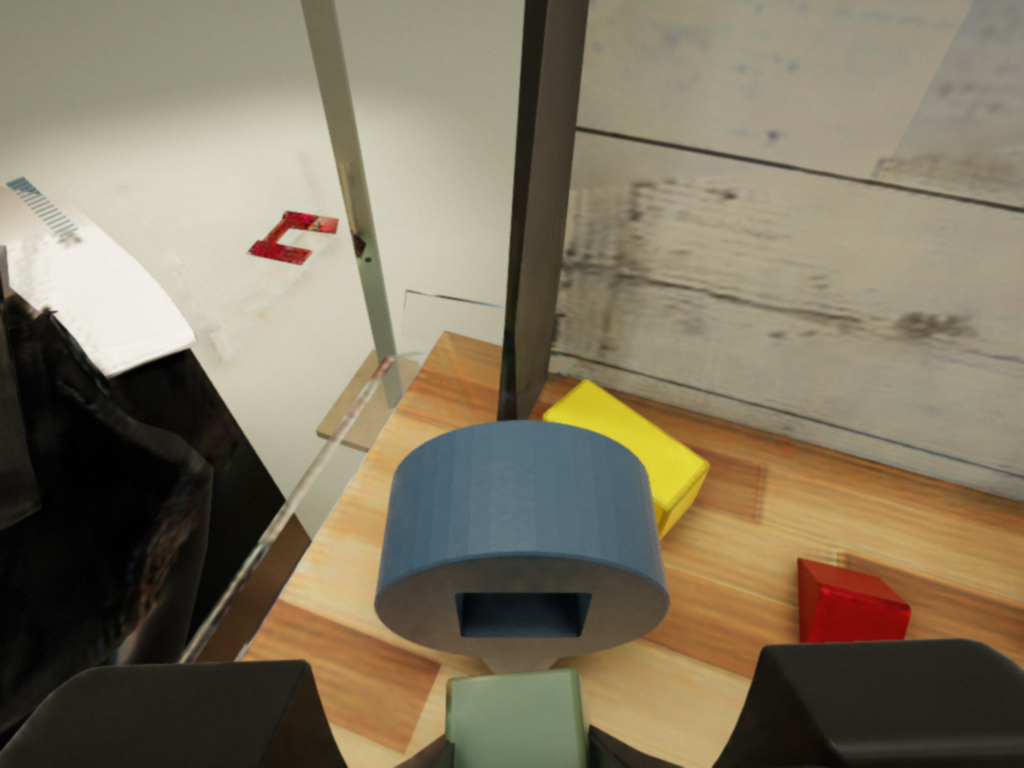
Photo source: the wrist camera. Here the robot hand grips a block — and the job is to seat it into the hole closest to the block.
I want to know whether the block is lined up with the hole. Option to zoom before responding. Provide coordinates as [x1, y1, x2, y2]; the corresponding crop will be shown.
[350, 448, 670, 768]
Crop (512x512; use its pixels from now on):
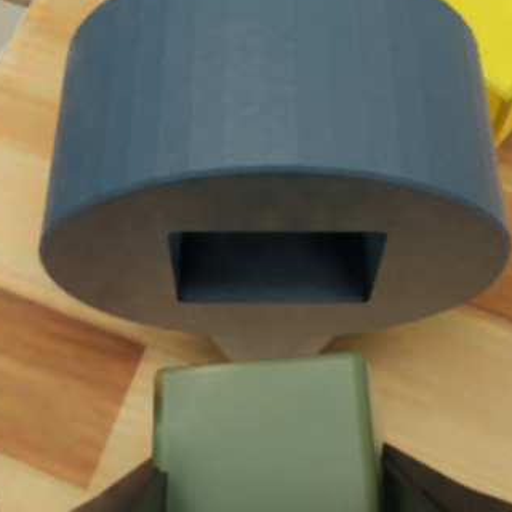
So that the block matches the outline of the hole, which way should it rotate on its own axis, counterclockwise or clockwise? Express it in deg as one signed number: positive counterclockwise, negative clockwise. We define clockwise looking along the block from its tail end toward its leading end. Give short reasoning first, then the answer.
Across its leading end, its midline runs from (176, 388) to (374, 372)
Matched to the hole, that would run from (173, 384) to (374, 377)
So it's rolled about 11° counterclockwise
=> -11
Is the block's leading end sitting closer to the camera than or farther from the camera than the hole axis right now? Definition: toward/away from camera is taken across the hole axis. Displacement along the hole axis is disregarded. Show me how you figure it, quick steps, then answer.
Leading end at (274, 380), hole at (275, 270)
Gap along the axis ≈ 17.0 mm
Pushed straight in, it lands at (273, 266)
Its miss has a component of 3.9 px closer to the camera
Scale that way ≈ 2.19 px/mm
Offset = 3.9 / 2.19 = 1.8 mm
=> closer
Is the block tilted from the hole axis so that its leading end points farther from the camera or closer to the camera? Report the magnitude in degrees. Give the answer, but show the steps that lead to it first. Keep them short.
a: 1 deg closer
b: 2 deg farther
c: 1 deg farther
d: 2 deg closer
If it were straight, the block would be seen about 76° from end-on
It's seen about 78° from end-on
Its tail end leans 78 - 76 = 2° farther from the camera, so its leading end points closer to the camera
=> d
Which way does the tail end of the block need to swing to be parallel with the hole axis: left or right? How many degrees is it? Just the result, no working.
2 deg left
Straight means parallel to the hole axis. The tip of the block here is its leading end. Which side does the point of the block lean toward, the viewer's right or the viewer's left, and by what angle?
The viewer's left, 2°
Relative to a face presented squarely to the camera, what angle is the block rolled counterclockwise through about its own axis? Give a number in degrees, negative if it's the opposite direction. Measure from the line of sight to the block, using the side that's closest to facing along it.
10
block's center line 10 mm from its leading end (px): (277, 457)
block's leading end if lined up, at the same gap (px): (276, 383)
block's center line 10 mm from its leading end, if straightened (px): (274, 456)
